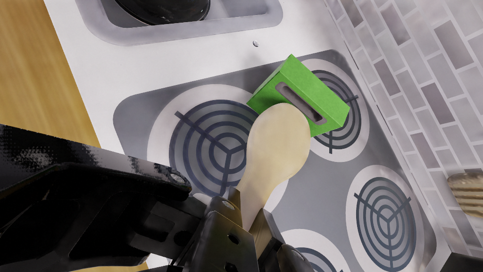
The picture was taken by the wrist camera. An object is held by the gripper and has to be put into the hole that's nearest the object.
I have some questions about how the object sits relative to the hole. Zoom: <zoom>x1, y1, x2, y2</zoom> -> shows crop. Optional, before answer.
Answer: <zoom>200, 70, 380, 250</zoom>
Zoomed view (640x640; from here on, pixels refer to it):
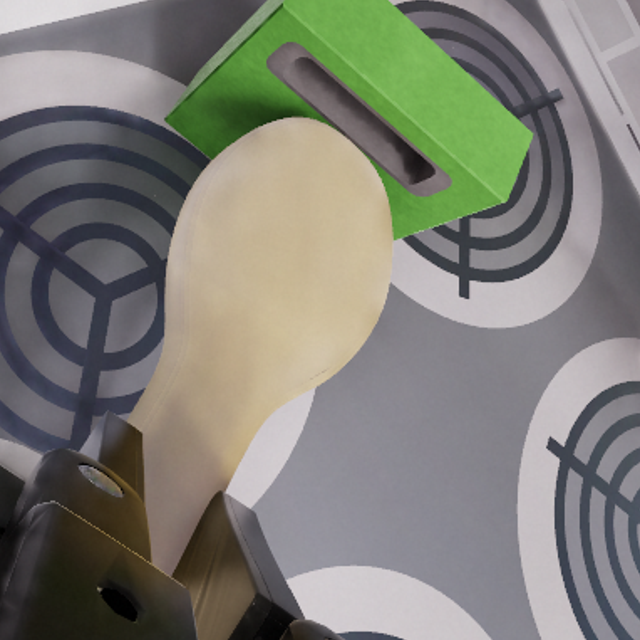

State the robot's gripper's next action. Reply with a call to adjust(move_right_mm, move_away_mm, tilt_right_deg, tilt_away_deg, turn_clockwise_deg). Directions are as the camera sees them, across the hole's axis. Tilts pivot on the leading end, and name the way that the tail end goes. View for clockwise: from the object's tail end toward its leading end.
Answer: adjust(0.5, -6.6, 0, -1, -1)

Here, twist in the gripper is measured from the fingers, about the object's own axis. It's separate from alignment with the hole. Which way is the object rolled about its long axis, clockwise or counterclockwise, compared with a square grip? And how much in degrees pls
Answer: clockwise, 12 deg
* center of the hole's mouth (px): [358, 123]
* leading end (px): [344, 142]
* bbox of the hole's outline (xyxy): [278, 52, 440, 187]
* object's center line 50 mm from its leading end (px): [233, 343]
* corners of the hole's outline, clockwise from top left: [278, 74], [303, 52], [440, 173], [408, 187]
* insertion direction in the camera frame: [0.51, -0.75, 0.42]
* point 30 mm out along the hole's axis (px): [295, 237]

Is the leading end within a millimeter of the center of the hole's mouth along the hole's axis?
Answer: yes
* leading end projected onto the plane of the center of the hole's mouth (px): [345, 140]
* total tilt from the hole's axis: 1 deg
